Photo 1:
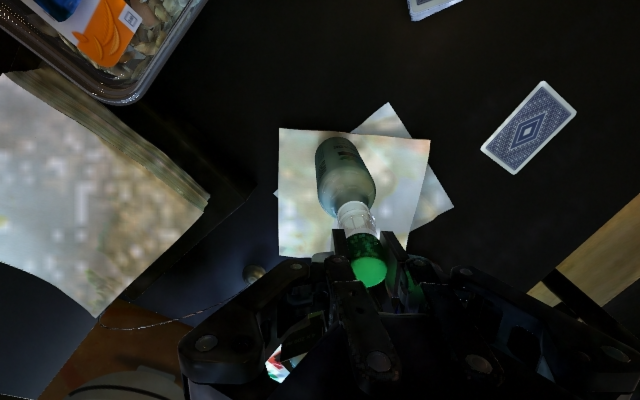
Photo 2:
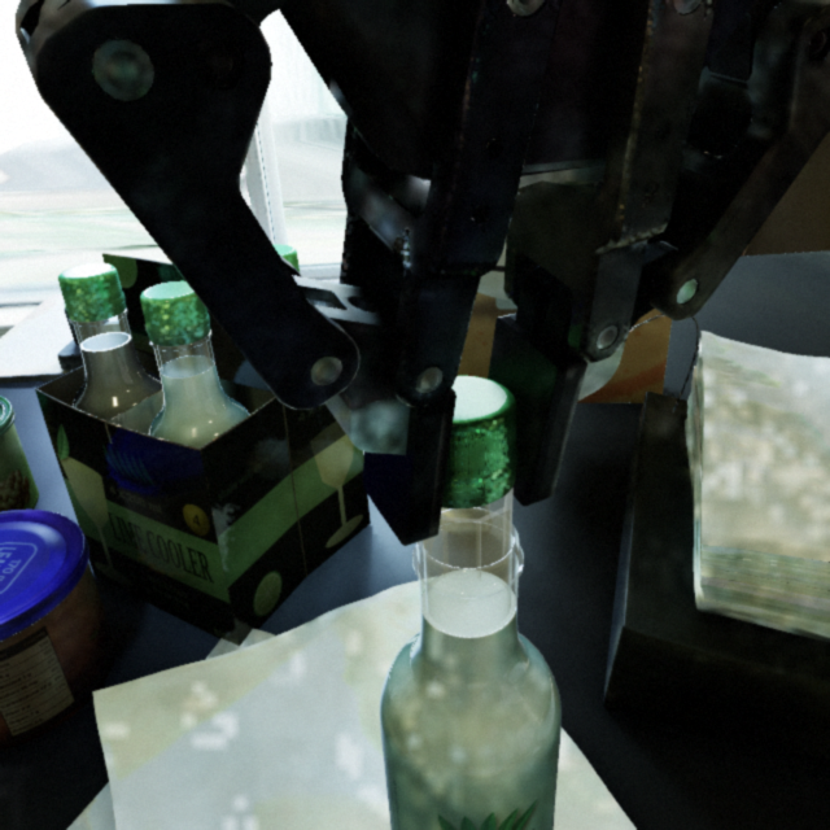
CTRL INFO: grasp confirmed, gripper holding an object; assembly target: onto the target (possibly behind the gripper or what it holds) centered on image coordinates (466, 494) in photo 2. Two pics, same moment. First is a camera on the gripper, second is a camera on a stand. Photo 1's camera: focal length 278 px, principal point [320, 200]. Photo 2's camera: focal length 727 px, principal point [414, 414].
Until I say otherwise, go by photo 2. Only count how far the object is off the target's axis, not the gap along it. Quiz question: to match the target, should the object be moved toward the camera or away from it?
Toward it

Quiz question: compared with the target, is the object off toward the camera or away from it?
Away from it

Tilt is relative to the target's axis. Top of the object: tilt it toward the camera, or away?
Toward

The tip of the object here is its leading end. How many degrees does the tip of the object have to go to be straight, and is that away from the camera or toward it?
2°, away from the camera

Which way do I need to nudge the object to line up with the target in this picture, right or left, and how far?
Right, 1.6 mm

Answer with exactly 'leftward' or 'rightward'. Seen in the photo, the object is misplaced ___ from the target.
leftward

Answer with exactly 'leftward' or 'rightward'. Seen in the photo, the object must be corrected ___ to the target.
rightward
